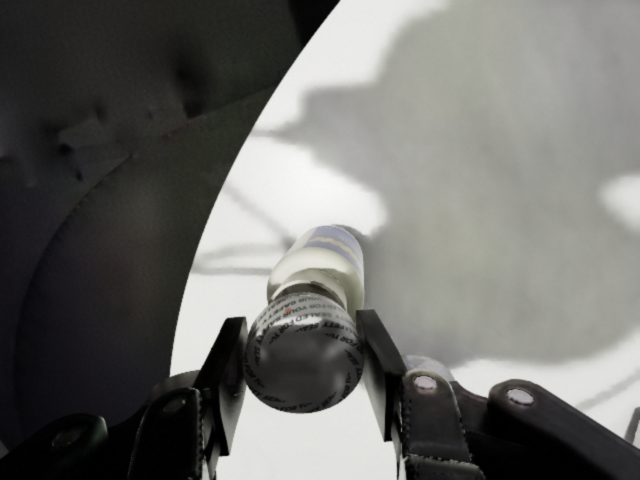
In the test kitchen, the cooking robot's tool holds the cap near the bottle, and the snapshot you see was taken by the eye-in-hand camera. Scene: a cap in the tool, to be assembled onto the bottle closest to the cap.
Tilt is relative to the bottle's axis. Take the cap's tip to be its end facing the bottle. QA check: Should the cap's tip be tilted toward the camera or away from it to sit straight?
The tip should be tilted 3° away from the camera.
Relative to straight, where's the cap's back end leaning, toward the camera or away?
It's leaning away from the camera.
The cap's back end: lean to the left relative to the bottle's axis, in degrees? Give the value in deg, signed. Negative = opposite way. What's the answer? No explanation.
-13
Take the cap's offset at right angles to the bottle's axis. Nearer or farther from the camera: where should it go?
nearer
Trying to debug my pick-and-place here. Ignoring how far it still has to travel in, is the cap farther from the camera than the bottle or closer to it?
Farther
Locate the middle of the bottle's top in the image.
[306, 318]
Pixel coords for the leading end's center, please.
[303, 335]
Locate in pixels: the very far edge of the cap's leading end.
[289, 372]
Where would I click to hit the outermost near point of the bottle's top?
[318, 282]
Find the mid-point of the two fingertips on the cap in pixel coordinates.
[303, 333]
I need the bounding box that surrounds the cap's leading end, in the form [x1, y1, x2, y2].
[253, 291, 351, 373]
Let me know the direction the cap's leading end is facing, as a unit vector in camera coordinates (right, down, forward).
[-0.07, -0.34, 0.94]
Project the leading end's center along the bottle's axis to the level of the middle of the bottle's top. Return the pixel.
[306, 325]
